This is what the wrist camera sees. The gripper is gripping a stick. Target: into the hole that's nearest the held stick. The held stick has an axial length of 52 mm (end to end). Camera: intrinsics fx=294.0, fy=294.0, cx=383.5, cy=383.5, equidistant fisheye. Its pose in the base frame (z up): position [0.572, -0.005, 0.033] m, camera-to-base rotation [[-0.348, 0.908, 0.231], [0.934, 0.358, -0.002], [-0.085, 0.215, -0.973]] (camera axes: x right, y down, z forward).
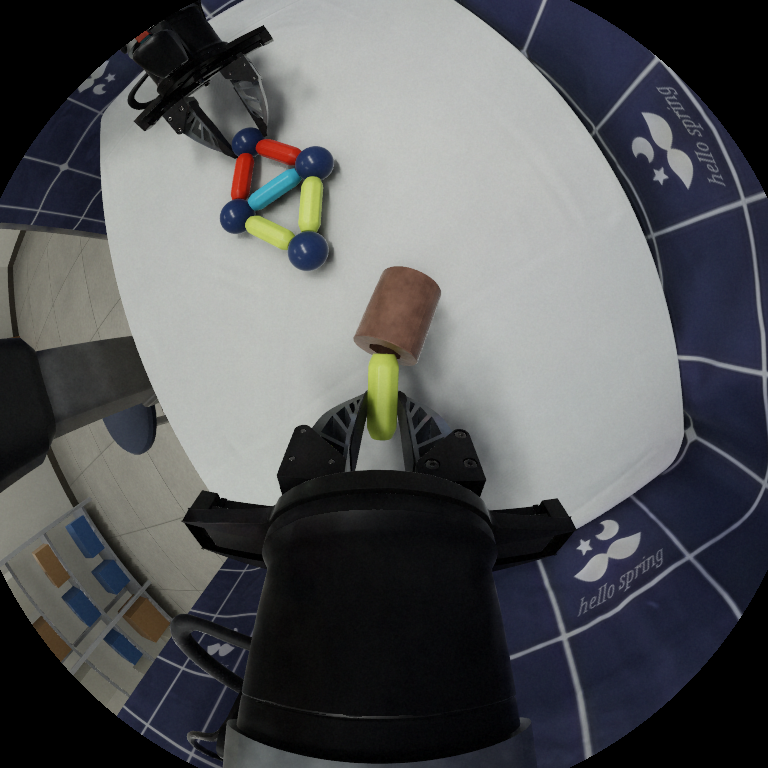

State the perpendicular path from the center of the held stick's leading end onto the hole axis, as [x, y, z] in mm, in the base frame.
[1.8, -0.2, -4.2]

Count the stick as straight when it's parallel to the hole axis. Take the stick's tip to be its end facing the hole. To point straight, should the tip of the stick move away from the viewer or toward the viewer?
away

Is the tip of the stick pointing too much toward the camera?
Yes

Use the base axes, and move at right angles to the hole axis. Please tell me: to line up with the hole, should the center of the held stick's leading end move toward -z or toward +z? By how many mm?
Can't tell exactly from this view: probably between 13.0 mm -z and 2.0 mm -z. I'd look again from closer, or from another side.

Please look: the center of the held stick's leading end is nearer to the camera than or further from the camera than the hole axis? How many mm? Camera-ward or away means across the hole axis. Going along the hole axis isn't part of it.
Unclear from this view: probably between 7.0 mm nearer and 3.0 mm further. I'd look again from closer, or from another side.

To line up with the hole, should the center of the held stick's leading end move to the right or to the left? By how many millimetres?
0.1 mm left

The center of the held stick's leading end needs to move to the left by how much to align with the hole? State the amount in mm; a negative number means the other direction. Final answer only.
0.1

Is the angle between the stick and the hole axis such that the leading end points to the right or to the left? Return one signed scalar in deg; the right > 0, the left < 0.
-20

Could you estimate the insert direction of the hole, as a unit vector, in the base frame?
[-0.92, 0.00, -0.40]

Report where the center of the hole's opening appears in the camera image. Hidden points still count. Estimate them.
(384, 351)

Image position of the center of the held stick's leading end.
(384, 353)

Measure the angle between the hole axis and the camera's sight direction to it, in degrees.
74

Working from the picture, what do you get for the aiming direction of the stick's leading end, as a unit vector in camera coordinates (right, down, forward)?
[0.03, -0.99, -0.11]

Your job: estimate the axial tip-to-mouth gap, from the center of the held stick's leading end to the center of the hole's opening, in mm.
2.7

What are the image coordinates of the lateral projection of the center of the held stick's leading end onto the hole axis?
(383, 355)

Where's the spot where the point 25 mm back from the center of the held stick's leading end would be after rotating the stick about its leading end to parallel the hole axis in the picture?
(368, 392)

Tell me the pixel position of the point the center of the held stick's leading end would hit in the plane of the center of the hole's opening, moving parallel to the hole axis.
(385, 349)
